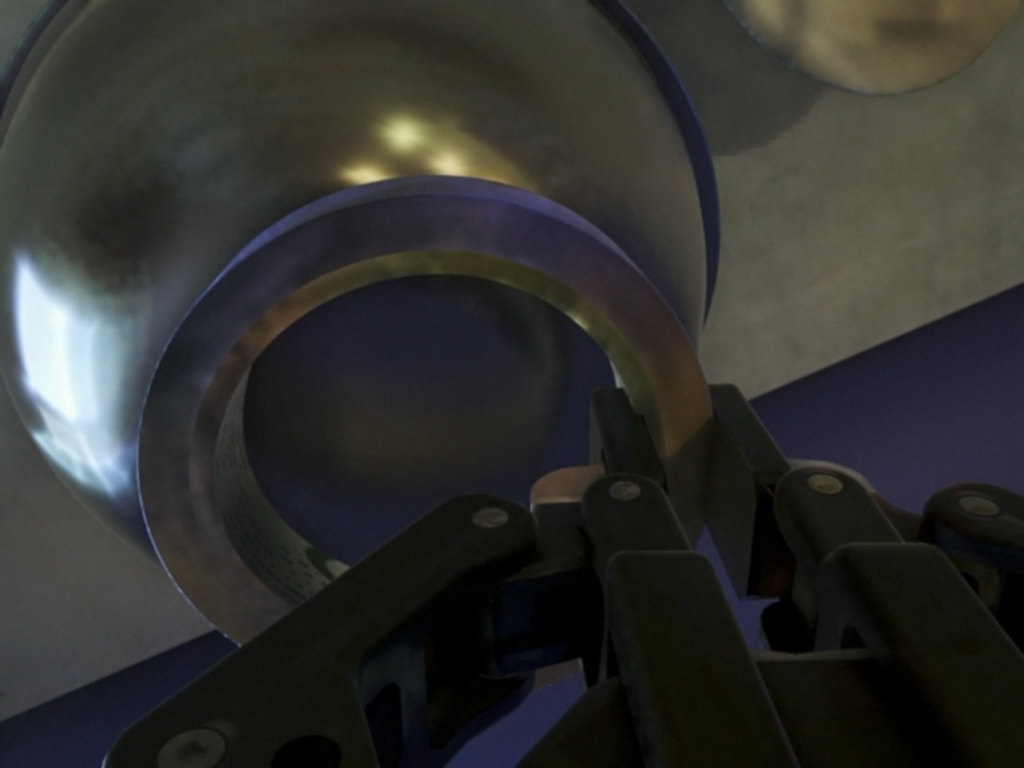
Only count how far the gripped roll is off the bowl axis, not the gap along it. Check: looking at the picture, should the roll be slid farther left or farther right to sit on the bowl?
Farther left

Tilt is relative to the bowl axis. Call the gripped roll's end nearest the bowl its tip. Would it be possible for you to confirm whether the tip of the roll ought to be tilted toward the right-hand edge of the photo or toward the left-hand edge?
It ought to be tilted toward the left-hand edge.

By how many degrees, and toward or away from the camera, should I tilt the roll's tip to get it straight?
13 degrees, toward the camera.

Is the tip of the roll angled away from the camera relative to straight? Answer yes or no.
yes

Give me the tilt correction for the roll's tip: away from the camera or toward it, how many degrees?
Toward the camera, 13°

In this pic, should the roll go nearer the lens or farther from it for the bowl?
Farther

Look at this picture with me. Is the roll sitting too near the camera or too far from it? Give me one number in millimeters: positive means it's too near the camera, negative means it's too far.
+16.0 mm
